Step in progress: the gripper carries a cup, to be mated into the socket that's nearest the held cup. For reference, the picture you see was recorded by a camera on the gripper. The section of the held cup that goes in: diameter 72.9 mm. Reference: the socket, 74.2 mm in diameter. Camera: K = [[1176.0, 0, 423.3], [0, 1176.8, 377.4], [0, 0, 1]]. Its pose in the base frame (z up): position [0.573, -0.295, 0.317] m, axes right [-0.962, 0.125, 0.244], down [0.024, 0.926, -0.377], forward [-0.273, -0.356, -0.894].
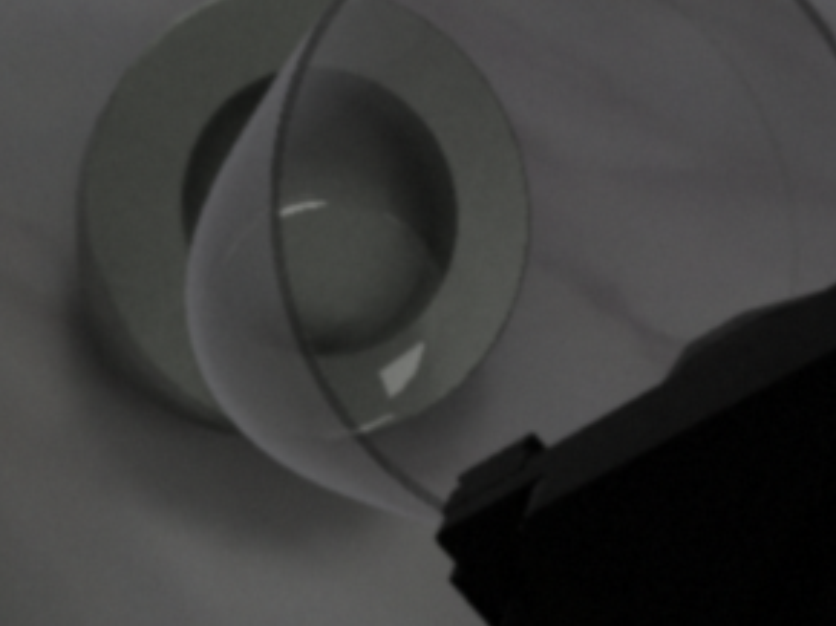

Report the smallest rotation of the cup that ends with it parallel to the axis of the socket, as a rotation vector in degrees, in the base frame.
[-4, -4, 1]

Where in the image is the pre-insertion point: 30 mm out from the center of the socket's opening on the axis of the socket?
[364, 200]

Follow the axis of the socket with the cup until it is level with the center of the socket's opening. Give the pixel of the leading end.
[319, 316]

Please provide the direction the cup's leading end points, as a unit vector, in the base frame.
[0.03, -0.35, -0.94]

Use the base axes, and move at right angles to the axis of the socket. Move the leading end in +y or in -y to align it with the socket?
-y

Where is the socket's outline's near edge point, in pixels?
[184, 237]

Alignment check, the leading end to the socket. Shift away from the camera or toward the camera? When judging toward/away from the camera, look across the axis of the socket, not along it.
Away

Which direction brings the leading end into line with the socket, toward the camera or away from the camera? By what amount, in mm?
Away, 7.3 mm

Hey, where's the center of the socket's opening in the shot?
[325, 212]

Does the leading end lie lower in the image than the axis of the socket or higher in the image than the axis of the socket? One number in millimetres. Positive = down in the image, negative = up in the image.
25.6

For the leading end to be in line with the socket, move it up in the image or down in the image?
Up

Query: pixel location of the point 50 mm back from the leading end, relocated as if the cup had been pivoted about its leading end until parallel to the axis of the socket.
[398, 311]

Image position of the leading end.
[328, 315]

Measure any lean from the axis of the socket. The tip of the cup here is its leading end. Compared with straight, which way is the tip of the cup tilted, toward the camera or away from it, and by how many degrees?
Away from the camera, 4°

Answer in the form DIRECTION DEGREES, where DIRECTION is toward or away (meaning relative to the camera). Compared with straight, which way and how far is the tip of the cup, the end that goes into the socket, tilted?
away 4

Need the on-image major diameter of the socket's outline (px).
292 px

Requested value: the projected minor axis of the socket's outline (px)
273 px

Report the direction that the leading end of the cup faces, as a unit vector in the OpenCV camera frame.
[-0.30, 0.03, 0.95]

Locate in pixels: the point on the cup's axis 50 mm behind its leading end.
[381, 297]

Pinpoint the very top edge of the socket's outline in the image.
[297, 67]

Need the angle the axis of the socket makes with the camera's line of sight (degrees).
18°
